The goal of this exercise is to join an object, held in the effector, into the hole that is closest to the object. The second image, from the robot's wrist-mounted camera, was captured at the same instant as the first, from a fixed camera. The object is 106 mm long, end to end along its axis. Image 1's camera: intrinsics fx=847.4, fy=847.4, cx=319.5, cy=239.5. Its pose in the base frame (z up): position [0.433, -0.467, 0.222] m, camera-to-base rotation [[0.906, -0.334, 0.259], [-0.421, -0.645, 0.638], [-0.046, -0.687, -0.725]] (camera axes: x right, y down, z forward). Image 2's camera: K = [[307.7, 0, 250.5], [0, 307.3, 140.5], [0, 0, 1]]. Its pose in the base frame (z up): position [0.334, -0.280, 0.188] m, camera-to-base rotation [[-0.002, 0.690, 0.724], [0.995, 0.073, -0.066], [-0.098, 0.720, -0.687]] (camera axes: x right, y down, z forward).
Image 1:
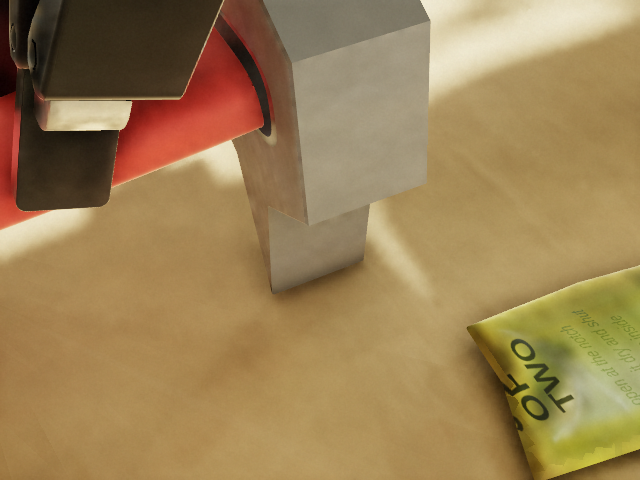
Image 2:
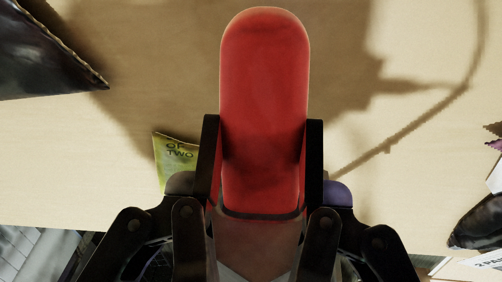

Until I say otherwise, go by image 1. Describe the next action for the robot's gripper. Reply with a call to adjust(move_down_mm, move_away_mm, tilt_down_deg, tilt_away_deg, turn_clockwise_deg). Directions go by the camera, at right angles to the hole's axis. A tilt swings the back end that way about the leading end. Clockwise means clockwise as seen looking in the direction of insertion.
adjust(0.0, 0.6, -5, -2, 0)

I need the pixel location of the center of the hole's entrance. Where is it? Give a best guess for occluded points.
(236, 68)

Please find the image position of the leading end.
(233, 69)

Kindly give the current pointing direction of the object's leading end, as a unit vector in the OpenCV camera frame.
[0.89, -0.41, 0.20]

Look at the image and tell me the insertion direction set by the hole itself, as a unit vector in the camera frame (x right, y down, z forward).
[0.91, -0.33, 0.26]

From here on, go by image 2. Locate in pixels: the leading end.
(260, 200)

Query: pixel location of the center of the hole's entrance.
(261, 200)

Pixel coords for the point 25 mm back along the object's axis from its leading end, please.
(261, 169)

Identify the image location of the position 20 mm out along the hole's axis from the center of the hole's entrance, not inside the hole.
(262, 180)

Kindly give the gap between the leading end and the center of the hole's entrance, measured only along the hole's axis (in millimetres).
1

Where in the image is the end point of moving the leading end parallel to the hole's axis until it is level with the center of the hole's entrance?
(260, 201)

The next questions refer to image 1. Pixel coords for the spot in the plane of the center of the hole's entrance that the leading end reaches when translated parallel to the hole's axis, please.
(236, 68)

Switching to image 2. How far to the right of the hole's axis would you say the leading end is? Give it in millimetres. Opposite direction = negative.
0

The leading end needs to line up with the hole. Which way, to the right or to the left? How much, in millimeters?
0 mm

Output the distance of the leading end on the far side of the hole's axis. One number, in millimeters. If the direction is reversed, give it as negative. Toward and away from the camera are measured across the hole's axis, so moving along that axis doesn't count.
0
